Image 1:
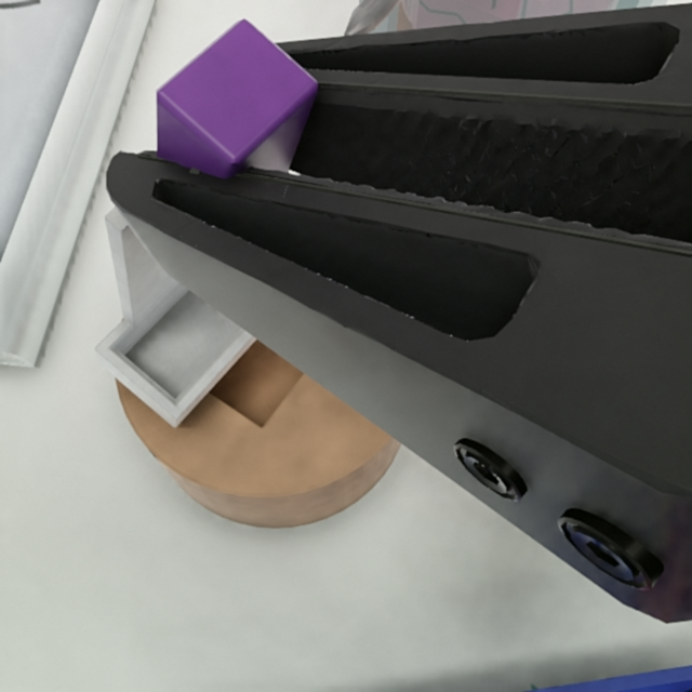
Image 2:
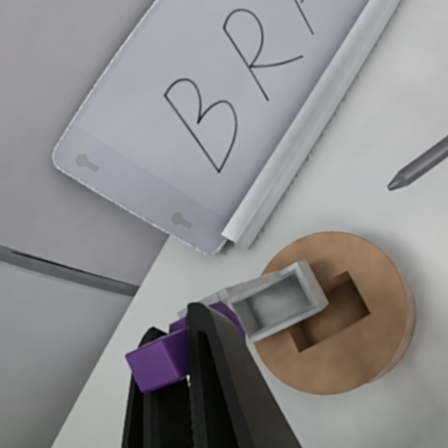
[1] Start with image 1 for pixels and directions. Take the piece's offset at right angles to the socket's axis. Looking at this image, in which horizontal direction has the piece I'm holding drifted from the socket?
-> To the left.

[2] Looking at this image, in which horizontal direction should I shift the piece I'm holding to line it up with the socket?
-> To the right.

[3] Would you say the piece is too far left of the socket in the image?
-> Yes

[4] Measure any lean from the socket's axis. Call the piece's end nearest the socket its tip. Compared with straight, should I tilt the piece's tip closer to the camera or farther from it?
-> Closer to the camera.

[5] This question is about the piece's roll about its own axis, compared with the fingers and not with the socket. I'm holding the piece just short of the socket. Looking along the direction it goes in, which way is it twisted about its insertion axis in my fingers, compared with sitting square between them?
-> Clockwise

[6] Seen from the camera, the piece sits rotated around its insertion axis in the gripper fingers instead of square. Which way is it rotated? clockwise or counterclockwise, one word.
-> clockwise

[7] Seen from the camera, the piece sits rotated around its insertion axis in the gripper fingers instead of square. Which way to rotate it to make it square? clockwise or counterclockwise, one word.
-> counterclockwise

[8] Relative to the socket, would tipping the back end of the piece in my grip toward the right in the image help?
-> No

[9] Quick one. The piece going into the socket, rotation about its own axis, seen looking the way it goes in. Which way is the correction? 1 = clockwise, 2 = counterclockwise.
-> 2

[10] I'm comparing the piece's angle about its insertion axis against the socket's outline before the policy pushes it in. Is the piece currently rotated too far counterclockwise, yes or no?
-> No.
